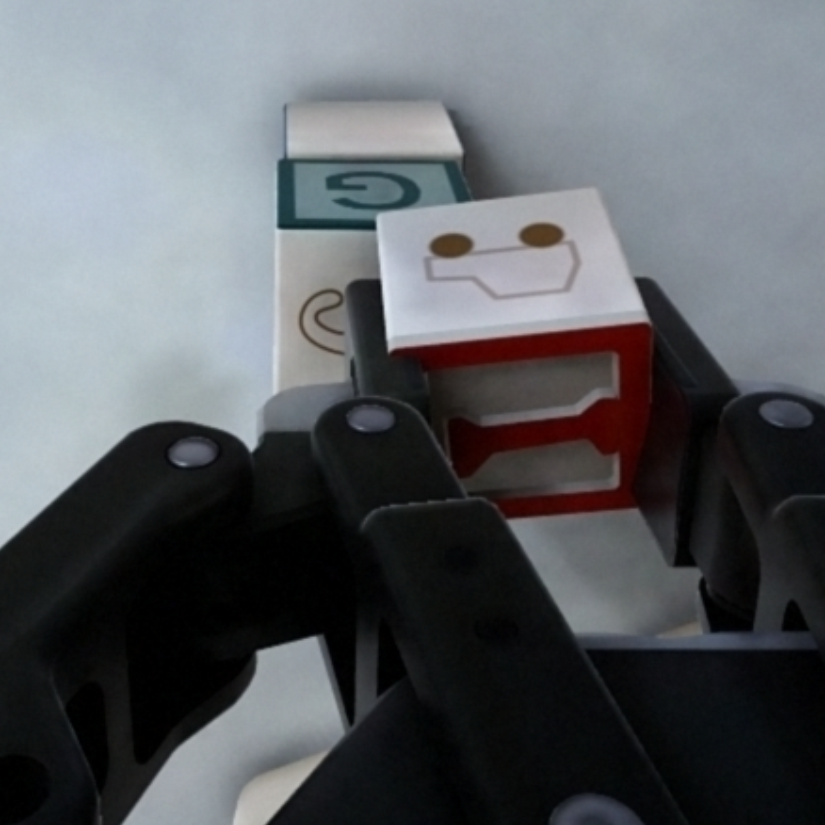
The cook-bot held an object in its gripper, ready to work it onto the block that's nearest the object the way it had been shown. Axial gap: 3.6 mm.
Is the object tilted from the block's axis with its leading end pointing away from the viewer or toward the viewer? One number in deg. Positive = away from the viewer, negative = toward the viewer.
-10.3

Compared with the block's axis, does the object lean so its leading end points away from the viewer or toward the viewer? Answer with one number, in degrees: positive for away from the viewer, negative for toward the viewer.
-10.3

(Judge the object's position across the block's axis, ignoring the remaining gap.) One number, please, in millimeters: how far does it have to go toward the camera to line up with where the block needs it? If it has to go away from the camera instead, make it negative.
-3.0 mm

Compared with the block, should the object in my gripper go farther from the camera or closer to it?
It should go farther from the camera.

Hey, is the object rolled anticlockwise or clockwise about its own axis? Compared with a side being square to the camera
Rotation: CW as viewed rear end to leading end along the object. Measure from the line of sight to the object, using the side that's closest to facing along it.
clockwise

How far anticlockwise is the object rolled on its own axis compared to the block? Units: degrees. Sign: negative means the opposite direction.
9.4

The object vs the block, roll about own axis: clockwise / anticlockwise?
anticlockwise

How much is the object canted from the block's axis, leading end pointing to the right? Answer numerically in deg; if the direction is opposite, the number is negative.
3.7

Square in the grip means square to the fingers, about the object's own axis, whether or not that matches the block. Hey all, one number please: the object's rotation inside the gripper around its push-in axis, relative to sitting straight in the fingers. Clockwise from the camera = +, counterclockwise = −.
-8.9°
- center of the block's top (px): (376, 321)
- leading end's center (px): (492, 285)
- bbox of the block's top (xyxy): [272, 225, 487, 412]
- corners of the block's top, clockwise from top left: (274, 225), (487, 227), (472, 412), (272, 409)
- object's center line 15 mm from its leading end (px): (507, 353)
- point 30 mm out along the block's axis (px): (393, 430)
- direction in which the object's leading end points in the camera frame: [0.05, -0.55, 0.83]
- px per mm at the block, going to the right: 6.8
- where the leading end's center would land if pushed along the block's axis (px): (488, 275)
